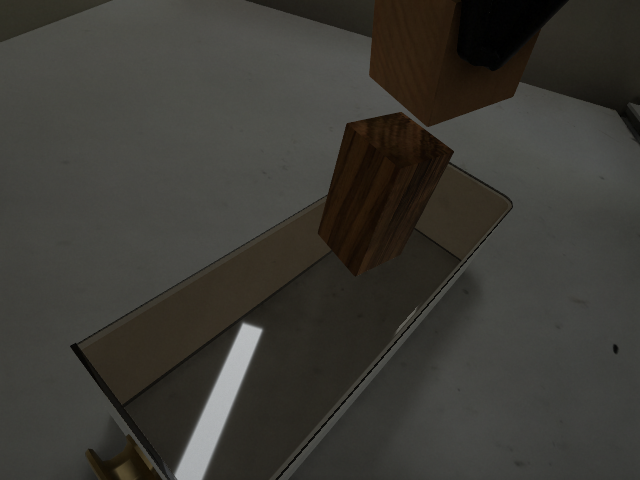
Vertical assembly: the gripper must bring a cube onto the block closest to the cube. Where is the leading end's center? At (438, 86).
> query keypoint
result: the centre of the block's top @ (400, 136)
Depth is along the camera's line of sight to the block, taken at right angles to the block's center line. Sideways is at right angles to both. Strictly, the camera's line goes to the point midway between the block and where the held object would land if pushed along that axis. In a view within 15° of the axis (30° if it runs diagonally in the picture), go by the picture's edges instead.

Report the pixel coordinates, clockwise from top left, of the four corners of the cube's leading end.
(368, 76), (447, 52), (514, 97), (427, 128)

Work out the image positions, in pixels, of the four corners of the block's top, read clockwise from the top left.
(345, 122), (401, 110), (455, 151), (399, 169)

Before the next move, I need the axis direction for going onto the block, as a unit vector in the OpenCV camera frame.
[-0.19, 0.67, 0.71]

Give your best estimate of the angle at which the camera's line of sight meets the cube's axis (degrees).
60.7

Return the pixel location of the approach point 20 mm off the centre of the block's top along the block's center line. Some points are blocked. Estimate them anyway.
(421, 83)

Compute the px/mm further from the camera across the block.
1.3

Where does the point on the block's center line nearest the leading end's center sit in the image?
(428, 66)

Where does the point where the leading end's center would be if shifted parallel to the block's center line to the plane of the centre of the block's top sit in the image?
(407, 159)

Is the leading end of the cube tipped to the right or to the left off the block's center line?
right

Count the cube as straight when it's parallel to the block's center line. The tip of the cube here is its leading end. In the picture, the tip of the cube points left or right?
right

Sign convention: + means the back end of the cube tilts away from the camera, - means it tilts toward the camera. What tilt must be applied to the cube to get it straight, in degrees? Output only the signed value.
+9.6

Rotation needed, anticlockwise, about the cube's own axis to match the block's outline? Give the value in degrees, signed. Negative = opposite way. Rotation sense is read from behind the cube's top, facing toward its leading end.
8.4

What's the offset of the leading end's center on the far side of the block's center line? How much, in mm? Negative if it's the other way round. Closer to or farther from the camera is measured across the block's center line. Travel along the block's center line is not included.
-13
